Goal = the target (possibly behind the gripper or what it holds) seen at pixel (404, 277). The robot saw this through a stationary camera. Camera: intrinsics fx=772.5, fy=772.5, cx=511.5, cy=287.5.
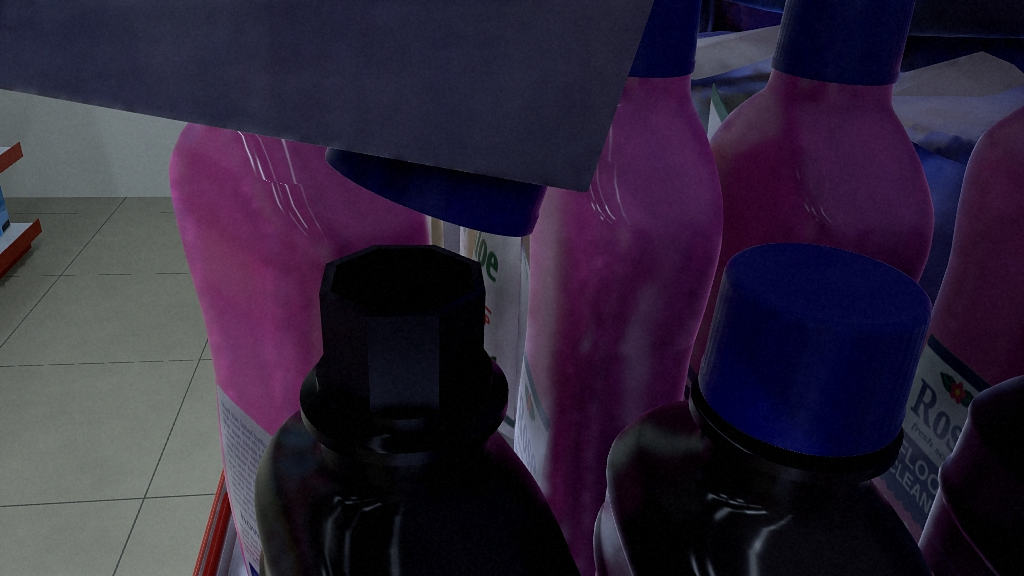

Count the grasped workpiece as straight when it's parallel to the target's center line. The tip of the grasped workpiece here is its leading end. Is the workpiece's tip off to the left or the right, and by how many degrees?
The left, 19°

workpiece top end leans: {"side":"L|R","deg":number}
{"side":"R","deg":19}

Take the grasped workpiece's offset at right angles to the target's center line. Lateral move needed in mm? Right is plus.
-3.6 mm

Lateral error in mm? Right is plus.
3.6 mm

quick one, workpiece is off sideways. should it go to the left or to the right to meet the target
to the left

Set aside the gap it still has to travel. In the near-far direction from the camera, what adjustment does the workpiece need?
Move it nearer the camera.

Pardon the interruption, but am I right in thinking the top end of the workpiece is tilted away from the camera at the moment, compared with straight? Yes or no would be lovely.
Yes

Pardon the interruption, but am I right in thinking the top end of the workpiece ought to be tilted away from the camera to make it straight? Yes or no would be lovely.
No
